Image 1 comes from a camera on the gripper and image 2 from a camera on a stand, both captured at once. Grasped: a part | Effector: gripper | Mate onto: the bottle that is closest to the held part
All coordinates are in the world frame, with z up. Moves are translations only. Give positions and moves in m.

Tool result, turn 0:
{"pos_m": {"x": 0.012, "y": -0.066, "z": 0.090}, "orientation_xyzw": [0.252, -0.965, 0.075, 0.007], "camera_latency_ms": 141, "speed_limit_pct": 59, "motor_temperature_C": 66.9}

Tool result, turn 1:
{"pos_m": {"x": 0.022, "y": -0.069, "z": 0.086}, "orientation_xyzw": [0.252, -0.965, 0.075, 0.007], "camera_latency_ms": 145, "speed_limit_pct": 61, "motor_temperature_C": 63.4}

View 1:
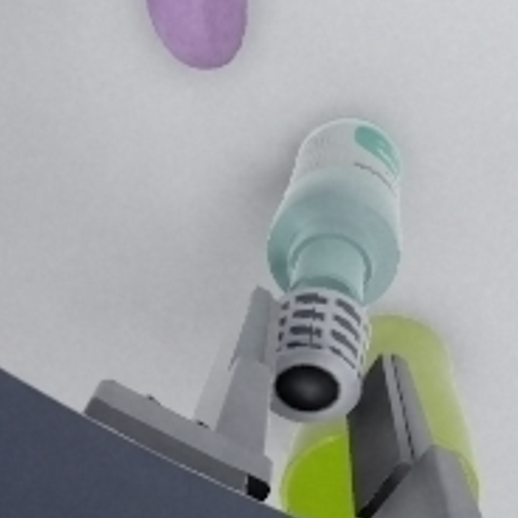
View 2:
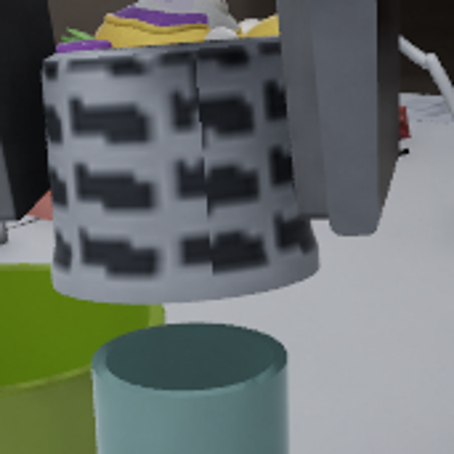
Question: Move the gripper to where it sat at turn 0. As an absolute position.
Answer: {"x": 0.012, "y": -0.066, "z": 0.090}

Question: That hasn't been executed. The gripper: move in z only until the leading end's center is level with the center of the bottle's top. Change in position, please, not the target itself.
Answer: {"x": 0.000, "y": 0.000, "z": -0.008}

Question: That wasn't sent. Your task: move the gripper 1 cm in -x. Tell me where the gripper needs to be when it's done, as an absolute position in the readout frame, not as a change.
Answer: {"x": 0.012, "y": -0.069, "z": 0.086}
